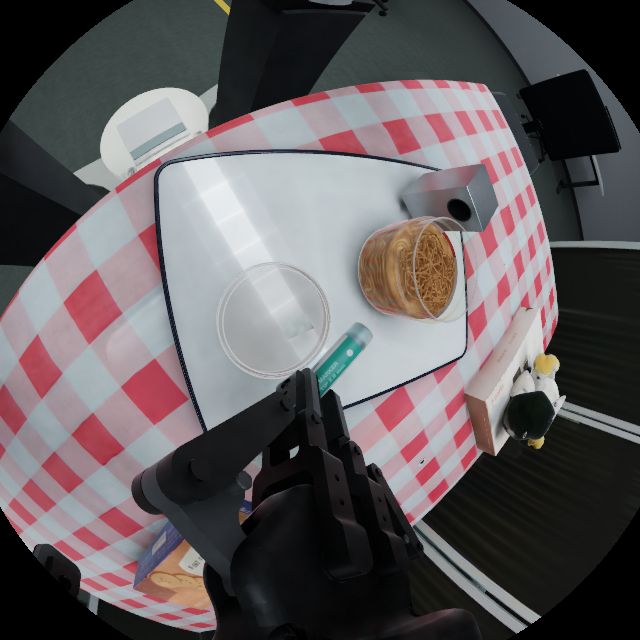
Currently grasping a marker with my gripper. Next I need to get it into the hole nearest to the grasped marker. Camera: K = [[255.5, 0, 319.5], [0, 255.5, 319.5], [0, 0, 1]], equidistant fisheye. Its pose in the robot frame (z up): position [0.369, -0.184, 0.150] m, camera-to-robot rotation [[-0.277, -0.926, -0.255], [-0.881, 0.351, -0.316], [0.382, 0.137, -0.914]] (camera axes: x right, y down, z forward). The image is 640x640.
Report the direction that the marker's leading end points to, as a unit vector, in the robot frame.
[0.41, -0.91, -0.04]

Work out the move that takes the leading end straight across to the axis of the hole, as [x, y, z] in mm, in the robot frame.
[3.3, 1.7, 6.3]

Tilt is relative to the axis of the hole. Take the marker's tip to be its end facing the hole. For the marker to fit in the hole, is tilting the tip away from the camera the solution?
No

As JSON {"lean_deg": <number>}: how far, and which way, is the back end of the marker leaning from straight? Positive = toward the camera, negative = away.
{"lean_deg": 3}

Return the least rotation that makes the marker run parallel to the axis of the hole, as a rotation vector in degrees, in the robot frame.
[-2, -1, 2]

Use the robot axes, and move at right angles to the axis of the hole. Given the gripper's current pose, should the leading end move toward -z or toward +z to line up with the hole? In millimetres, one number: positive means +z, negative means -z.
+6.3

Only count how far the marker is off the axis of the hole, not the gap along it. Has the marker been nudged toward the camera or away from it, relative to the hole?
Away from it

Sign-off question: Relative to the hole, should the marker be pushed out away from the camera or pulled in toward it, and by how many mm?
In toward the camera, 7.4 mm

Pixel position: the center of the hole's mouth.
(459, 210)

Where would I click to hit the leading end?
(364, 329)

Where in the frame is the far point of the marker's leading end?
(362, 332)

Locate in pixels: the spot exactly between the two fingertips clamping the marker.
(310, 397)

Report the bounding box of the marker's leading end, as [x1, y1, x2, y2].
[355, 320, 374, 337]

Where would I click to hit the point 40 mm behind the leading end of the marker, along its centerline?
(321, 377)

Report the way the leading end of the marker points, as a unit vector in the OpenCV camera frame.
[0.67, -0.71, 0.22]

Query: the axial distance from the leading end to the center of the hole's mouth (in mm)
126.7 mm
